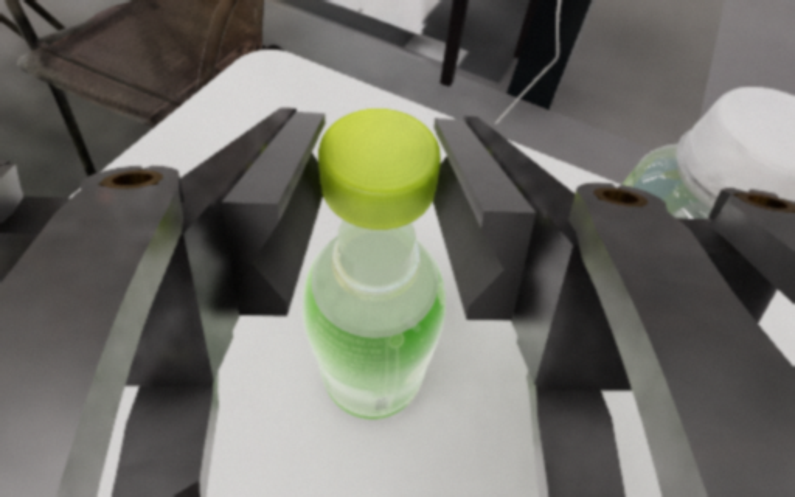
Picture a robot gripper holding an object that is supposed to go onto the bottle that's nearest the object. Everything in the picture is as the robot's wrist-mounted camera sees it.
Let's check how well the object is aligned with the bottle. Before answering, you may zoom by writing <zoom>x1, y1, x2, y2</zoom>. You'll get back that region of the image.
<zoom>280, 70, 520, 310</zoom>
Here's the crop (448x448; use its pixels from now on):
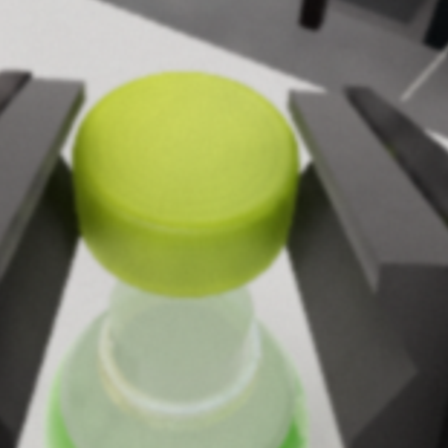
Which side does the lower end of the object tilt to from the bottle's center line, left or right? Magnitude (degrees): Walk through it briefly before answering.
Lower end at (185,209)
10 mm back along its center line: (186,160)
If it were straight, that would be at (186,160)
The difference has a component of 0.0 px left
At about 7.59 px/mm, that's 0.0 / 7.59 = 0.0 mm
Its top leans asin(0.0 / 10) = 0° that way
Answer: 0°
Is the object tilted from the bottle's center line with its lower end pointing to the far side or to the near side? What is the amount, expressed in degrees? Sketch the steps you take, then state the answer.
Lower end at (185,209)
10 mm back along its center line: (186,160)
If it were straight, that would be at (186,160)
The difference has a component of 0.1 px to the far side
At about 5.62 px/mm, that's 0.1 / 5.62 = 0.0 mm
Its top leans asin(0.0 / 10) = 0° that way
Answer: 0°
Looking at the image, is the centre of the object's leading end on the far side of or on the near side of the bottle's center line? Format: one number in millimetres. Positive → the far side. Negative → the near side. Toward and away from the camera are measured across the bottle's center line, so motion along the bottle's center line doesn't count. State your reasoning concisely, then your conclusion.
Lower end at (185,209), bottle at (181,307)
Gap along the axis ≈ 30.0 mm
Pushed straight on, it lands at (181,321)
Its miss has a component of 13.9 px to the near side
Scale that way ≈ 4.8 px/mm
Offset = 13.9 / 4.8 = 2.9 mm
Answer: -2.9
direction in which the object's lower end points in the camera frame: [-0.06, 0.52, 0.85]
